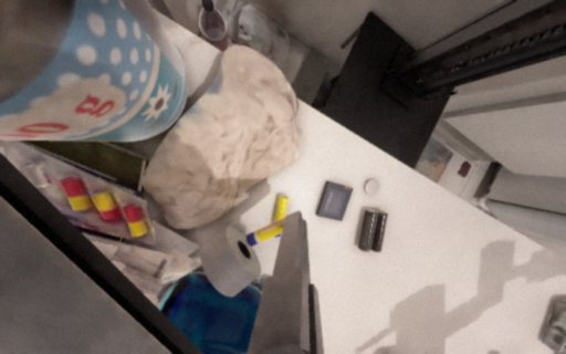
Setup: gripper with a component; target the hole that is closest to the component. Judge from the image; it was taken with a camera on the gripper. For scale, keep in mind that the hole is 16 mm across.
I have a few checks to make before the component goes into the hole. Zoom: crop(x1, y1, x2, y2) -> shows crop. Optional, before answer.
crop(200, 160, 320, 280)
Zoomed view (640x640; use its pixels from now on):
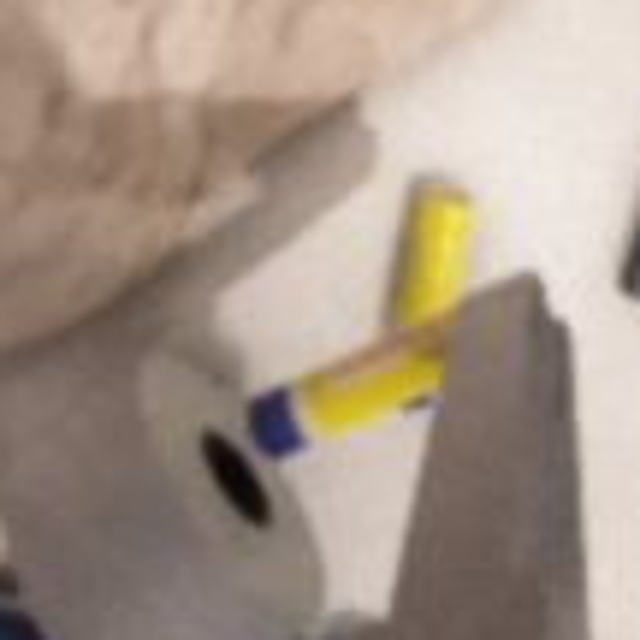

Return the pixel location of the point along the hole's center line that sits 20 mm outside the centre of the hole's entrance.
[339, 397]

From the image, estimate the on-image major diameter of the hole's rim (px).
105

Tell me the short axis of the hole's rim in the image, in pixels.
34

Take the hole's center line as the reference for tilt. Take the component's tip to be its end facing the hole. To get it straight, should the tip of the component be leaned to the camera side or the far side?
Lean it 10° to the camera side.

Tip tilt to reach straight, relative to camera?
10° toward the camera.

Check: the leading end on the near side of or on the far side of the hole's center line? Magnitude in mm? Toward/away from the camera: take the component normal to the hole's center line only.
Unclear from this view: probably between 9.0 mm to the near side and 3.0 mm to the far side. A closer look or another angle would help.

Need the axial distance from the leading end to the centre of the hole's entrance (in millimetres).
6.7

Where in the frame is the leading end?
[255, 433]

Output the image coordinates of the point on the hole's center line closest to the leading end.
[271, 450]

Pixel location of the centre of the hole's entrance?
[236, 477]

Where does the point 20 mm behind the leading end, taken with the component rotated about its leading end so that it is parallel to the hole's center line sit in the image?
[358, 352]

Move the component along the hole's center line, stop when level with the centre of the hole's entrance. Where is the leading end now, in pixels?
[220, 460]

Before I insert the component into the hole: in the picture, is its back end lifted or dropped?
Dropped

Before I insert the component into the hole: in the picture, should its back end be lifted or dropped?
Lifted
